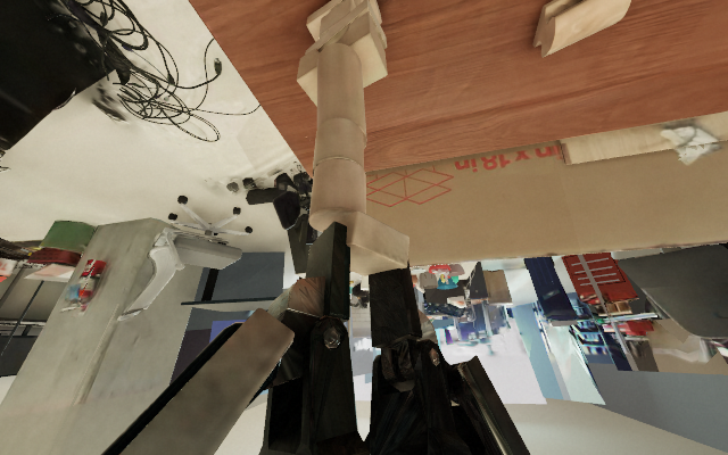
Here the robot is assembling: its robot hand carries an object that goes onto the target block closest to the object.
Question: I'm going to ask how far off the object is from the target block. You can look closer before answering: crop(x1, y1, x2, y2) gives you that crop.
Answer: crop(230, 100, 460, 330)
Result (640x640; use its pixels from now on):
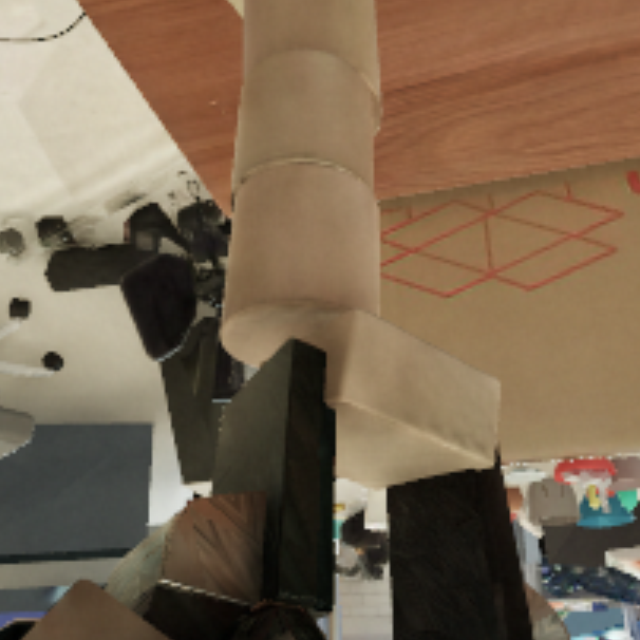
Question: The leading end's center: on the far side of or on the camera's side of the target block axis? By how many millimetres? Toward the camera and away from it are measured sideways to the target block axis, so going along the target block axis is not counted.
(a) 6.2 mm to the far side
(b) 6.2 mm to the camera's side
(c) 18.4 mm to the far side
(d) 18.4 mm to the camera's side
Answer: b
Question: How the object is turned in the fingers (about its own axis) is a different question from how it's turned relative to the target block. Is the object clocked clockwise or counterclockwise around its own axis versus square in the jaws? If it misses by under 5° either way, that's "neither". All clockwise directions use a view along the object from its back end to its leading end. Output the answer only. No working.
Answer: neither
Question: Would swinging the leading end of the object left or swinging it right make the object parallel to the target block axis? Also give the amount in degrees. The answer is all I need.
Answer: Left, 10°
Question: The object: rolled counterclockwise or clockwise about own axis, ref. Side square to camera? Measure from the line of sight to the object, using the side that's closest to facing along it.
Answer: Clockwise
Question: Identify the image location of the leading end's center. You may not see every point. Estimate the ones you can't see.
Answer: [376, 369]
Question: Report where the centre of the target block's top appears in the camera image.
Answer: [300, 344]
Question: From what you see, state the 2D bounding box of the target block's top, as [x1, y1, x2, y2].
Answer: [219, 303, 380, 377]
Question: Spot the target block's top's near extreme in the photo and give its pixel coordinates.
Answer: [296, 303]
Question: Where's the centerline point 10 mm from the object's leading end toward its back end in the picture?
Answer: [366, 425]
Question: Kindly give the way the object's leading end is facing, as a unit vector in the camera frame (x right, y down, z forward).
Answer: [0.16, -0.87, 0.46]
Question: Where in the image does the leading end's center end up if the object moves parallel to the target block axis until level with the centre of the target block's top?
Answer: [375, 328]
